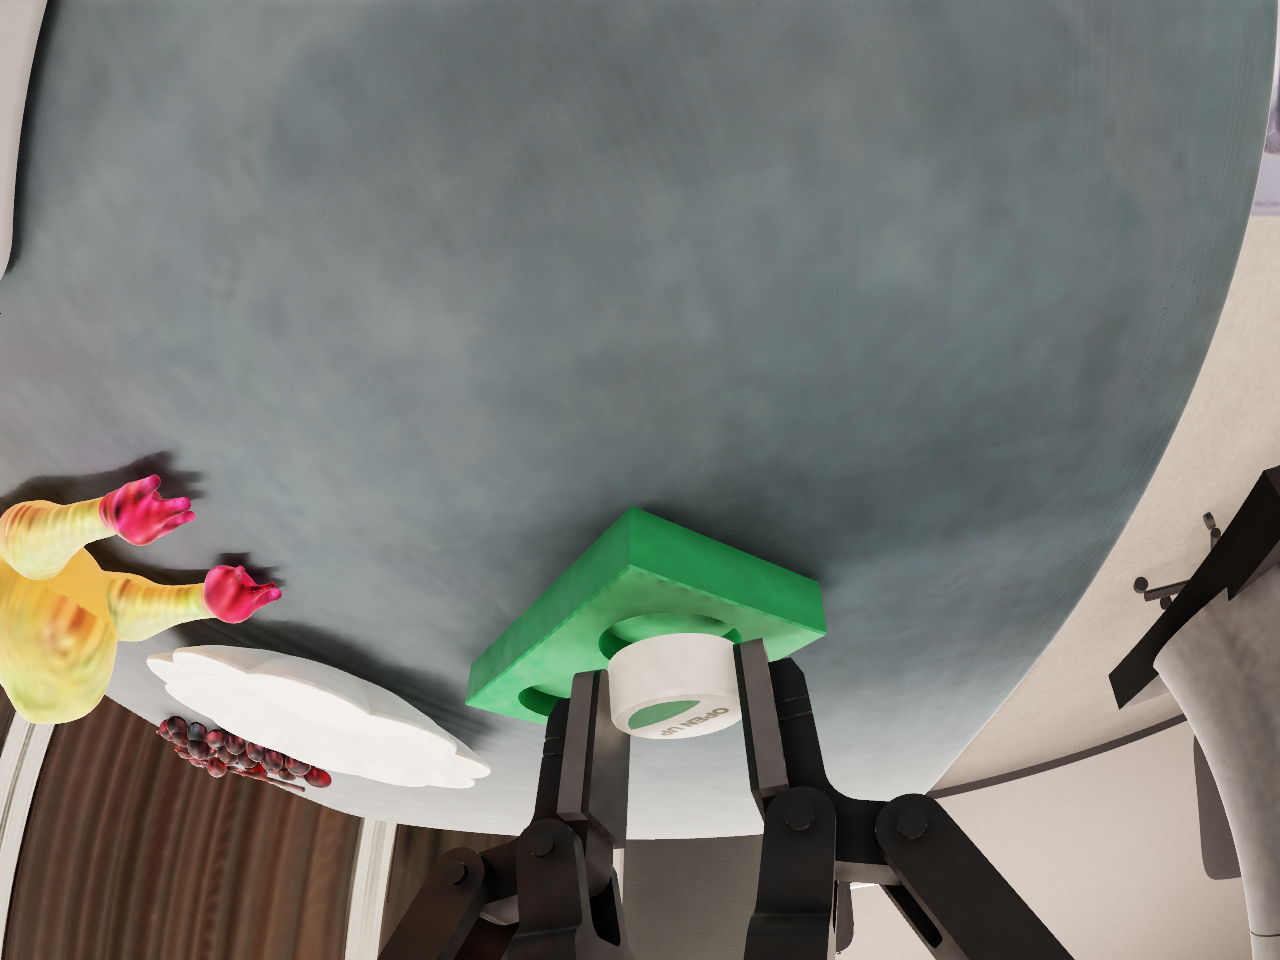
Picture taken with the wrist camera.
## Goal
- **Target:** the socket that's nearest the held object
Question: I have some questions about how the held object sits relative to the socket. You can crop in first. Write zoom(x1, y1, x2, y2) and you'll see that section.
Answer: zoom(500, 500, 780, 780)
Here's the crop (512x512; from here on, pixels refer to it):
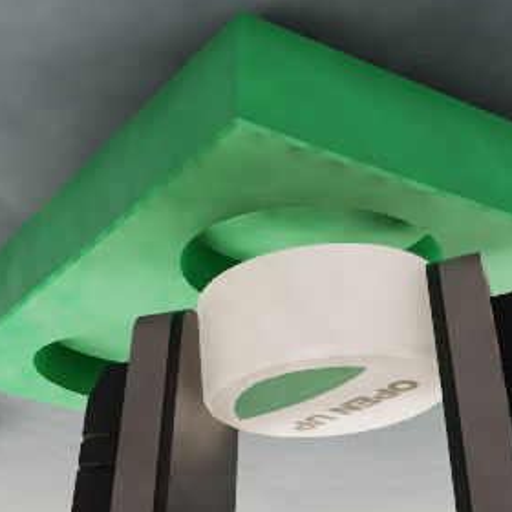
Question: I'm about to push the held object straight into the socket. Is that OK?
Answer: No. Swing the held object's back end 5° left, pivoting on its leading end. Move the held object 9.1 mm away from the camera. Then slide it straight in.
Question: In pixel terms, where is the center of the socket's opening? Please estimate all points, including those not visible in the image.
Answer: [311, 268]
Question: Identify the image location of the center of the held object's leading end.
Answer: [320, 300]
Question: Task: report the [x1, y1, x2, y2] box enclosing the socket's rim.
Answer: [179, 205, 443, 319]
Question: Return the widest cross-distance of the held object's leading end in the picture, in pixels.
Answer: 246 px
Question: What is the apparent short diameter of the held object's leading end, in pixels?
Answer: 102 px
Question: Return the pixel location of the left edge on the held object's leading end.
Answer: [198, 309]
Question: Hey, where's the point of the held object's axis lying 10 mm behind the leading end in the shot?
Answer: [328, 371]
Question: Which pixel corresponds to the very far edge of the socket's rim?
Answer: [312, 319]
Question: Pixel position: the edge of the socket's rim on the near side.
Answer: [310, 205]
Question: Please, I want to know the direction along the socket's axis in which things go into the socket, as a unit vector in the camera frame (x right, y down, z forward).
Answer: [0.02, -0.75, 0.66]
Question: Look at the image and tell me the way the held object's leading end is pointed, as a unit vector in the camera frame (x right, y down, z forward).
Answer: [-0.06, -0.73, 0.68]
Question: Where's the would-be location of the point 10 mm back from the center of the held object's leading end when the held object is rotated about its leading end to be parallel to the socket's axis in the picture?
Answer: [321, 372]
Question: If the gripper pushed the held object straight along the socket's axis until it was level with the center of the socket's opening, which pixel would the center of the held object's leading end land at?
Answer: [320, 239]
